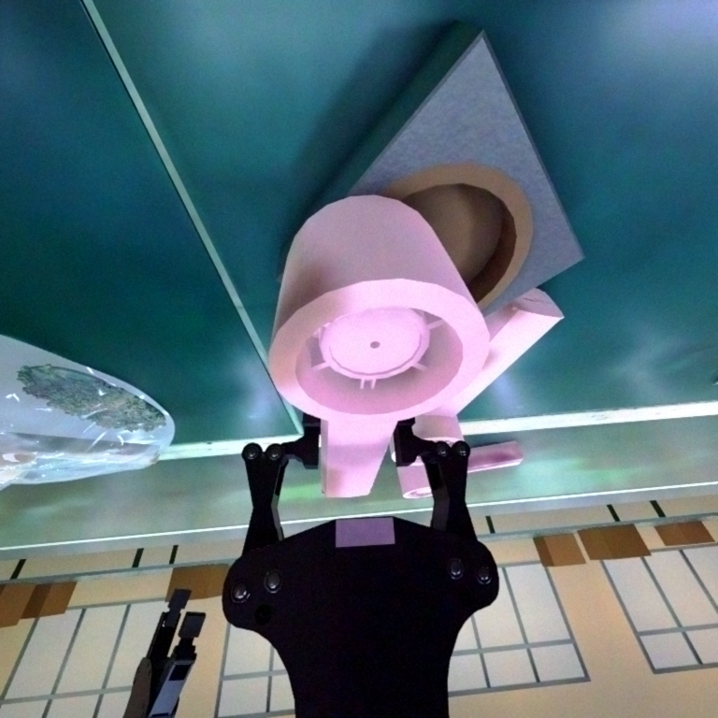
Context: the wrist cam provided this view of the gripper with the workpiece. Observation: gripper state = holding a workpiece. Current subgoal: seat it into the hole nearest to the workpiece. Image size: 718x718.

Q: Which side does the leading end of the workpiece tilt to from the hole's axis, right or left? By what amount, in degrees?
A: left, 1°
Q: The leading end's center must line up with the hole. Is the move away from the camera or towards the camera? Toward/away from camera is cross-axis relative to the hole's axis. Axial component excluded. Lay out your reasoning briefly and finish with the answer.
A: Leading end at [364, 278], hole at [431, 270]
Gap along the axis ≈ 3.4 mm
Pushed straight in, it lands at [363, 272]
Its miss has a component of 18.3 px towards the camera
Scale that way ≈ 2.0 px/mm
Offset = 18.3 / 2.0 = 9.2 mm
Answer: away
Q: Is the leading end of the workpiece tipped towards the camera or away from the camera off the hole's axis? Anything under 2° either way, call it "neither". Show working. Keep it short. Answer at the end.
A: Leading end at [364, 278]
30 mm back along its center line: [372, 329]
If it were straight, that would be at [372, 334]
The difference has a component of 5.1 px towards the camera
At about 2.05 px/mm, that's 5.1 / 2.05 = 2.5 mm
Its back end leans asin(2.5 / 30) = 5° that way, so its leading end points away from the camera
Answer: away
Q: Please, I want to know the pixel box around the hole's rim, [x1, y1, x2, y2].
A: [351, 183, 516, 325]
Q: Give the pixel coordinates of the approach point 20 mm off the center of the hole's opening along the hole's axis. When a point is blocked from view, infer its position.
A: [443, 304]
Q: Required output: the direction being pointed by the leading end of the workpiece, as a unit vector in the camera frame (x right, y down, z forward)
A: [-0.08, -0.75, 0.66]
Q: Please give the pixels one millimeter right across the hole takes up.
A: 2.6
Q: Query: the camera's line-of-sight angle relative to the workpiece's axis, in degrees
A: 33°
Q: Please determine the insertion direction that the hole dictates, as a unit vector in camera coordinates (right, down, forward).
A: [-0.08, -0.80, 0.59]
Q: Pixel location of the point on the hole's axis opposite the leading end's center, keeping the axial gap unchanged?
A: [433, 275]
